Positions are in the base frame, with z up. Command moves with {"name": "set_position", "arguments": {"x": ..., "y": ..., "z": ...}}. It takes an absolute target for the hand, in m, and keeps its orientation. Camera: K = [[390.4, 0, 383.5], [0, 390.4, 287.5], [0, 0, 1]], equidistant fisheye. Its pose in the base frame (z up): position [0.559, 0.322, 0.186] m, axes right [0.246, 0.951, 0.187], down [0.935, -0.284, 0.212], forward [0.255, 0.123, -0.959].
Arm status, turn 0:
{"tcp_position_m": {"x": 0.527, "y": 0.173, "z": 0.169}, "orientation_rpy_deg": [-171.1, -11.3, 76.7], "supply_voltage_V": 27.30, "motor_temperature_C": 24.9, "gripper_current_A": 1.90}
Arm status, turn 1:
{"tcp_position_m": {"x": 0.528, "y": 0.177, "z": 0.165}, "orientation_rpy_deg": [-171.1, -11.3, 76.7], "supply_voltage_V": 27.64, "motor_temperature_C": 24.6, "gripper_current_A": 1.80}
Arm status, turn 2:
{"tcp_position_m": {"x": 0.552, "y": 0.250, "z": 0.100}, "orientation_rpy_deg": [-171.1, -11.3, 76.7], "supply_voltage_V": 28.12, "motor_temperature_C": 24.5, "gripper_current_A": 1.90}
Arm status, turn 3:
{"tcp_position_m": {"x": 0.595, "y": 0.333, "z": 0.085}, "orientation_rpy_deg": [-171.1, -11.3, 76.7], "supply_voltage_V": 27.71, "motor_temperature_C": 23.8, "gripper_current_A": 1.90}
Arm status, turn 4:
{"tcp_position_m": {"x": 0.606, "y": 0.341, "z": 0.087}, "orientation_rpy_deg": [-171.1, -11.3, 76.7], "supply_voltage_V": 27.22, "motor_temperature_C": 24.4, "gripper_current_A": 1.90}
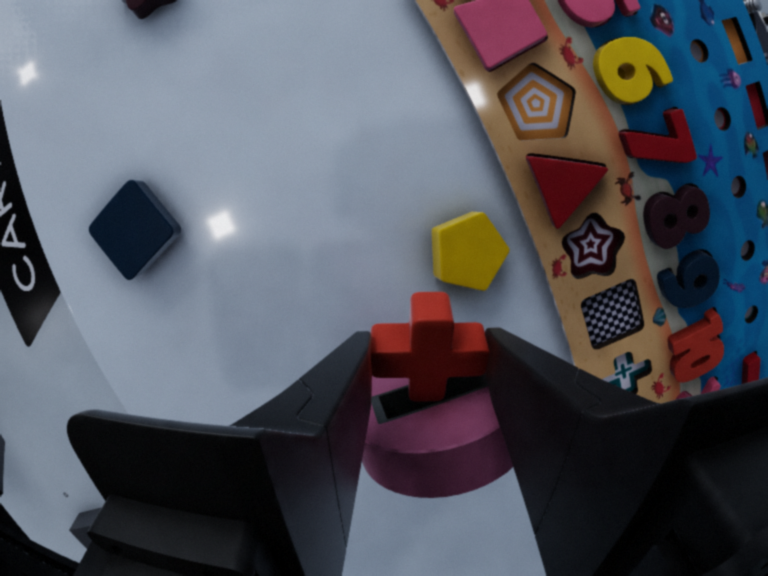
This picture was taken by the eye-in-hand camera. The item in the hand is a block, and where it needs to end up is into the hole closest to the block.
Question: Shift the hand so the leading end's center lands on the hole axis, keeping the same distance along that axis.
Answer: {"name": "set_position", "arguments": {"x": 0.606, "y": 0.345, "z": 0.084}}
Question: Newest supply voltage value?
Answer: 27.22 V
